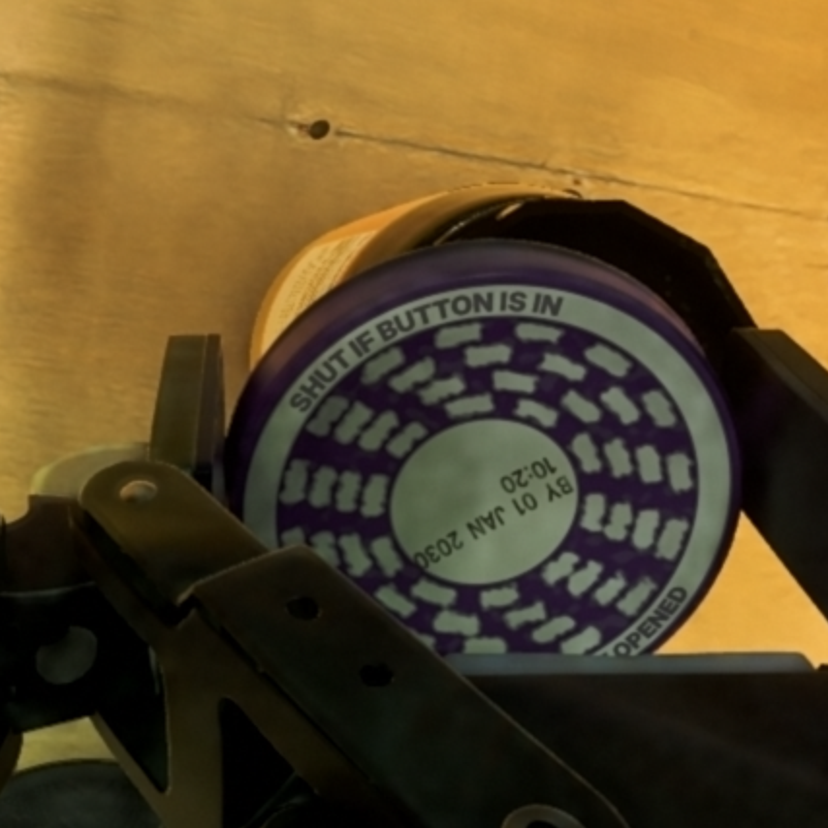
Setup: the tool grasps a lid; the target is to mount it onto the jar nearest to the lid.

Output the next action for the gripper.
Tilt the lid's tail end 24° toward the top of the picture, pivoting on its leading end. Move the lid 15 mm toward the top of the picture and 21 mm to the far side. Then slide it straight on.
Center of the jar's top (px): (584, 390)
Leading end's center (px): (473, 475)
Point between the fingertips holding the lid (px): (460, 378)
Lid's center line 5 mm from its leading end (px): (480, 495)
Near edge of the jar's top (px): (396, 343)
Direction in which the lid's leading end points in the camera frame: [-0.02, -0.33, 0.94]
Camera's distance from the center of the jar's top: 19.7 cm
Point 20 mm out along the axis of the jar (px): (641, 398)
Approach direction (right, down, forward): [-0.12, 0.06, 0.99]
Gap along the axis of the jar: 21 mm
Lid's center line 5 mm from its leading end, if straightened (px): (485, 480)
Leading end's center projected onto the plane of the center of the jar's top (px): (430, 458)
